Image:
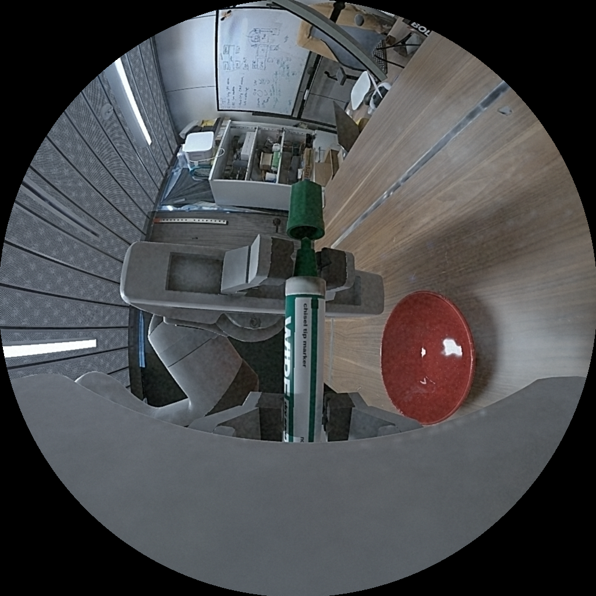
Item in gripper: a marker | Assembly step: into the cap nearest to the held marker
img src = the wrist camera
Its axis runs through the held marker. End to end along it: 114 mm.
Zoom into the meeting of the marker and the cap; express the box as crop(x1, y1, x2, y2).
crop(260, 200, 370, 310)
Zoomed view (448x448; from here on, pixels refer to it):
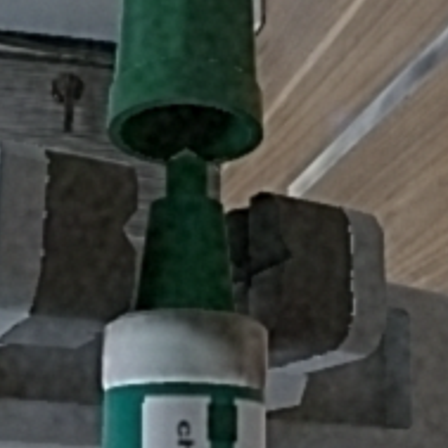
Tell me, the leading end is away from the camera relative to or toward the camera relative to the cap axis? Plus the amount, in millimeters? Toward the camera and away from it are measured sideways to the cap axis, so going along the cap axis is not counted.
2.3 mm toward
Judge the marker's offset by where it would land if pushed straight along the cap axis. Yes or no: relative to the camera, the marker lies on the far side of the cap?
No
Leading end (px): [186, 148]
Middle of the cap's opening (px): [185, 135]
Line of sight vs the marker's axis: 66 degrees
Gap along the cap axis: 2.8 mm
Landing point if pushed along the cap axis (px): [187, 125]
